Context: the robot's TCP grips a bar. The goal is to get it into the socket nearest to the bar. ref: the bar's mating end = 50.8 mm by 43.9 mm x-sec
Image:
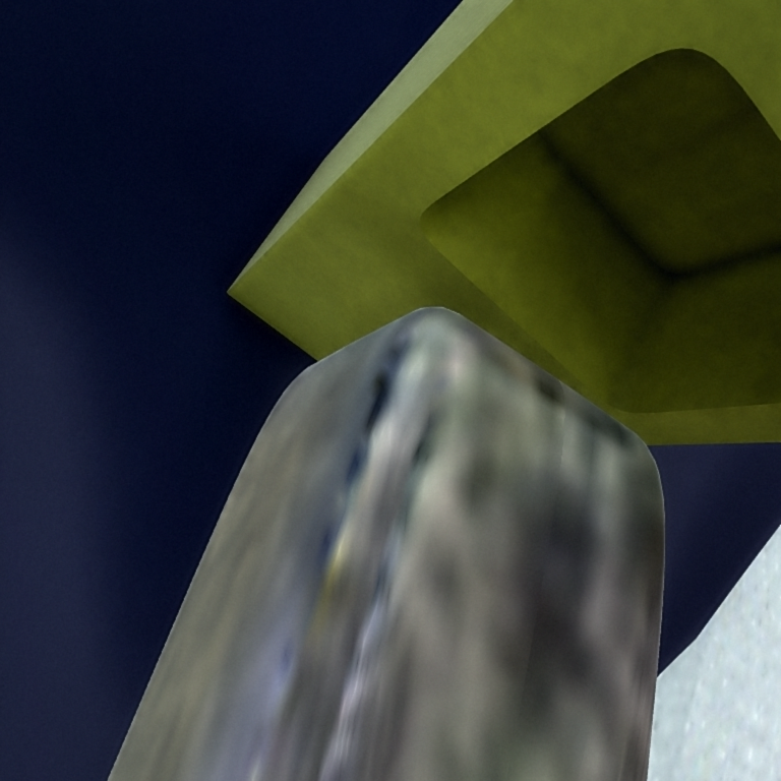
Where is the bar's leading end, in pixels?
(471, 393)

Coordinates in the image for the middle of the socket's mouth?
(642, 293)

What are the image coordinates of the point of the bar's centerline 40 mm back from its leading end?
(401, 658)

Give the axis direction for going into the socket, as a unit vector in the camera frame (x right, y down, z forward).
[0.45, -0.82, 0.36]

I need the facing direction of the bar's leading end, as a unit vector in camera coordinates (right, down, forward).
[0.29, -0.87, 0.39]

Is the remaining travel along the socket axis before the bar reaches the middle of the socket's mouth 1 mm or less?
No

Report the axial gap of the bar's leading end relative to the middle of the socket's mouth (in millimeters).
16.3 mm

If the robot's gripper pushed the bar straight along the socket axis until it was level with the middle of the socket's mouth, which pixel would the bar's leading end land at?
(510, 314)

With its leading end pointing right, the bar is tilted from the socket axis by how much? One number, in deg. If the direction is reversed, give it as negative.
-10

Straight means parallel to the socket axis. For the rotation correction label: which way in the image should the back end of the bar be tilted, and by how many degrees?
Left, 10°

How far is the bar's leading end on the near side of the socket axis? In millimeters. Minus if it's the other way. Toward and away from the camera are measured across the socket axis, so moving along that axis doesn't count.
-16.9

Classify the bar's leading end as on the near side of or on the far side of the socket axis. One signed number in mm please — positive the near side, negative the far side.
-16.9

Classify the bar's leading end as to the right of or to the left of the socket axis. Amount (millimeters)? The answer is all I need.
Left, 16.4 mm

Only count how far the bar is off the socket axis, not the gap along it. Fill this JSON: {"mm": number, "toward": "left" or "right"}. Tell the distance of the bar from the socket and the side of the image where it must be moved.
{"mm": 16.4, "toward": "right"}

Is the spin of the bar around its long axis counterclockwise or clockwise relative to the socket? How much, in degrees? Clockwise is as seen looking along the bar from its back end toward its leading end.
0°
